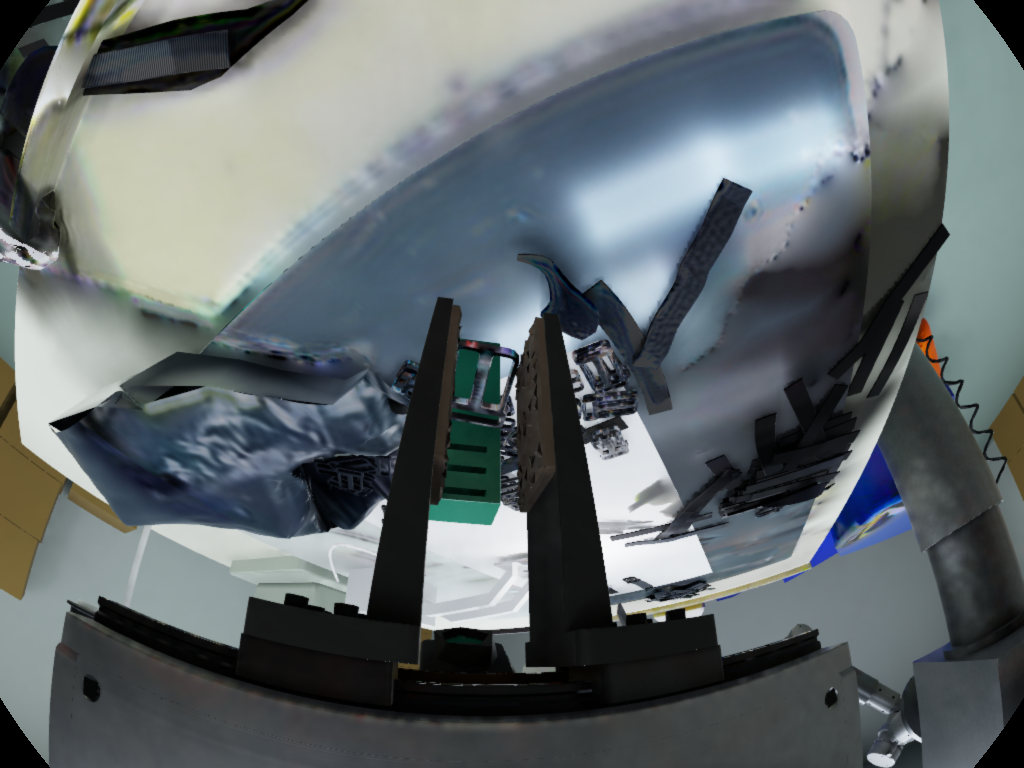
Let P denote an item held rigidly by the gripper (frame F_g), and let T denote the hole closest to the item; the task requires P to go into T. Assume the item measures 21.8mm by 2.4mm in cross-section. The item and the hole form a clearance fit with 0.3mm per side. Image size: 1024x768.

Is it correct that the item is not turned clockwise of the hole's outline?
No
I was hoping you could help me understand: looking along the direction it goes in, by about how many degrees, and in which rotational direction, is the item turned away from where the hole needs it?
5° clockwise
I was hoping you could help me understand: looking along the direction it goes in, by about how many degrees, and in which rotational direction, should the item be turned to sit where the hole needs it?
5° counterclockwise
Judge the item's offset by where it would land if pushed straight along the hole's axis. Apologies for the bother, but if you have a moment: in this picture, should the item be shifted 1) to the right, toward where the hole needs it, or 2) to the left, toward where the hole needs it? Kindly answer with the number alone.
2
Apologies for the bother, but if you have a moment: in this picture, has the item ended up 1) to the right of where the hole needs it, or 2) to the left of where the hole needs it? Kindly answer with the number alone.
1
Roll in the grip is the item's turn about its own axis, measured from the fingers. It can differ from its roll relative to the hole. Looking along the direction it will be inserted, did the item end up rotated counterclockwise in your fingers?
No
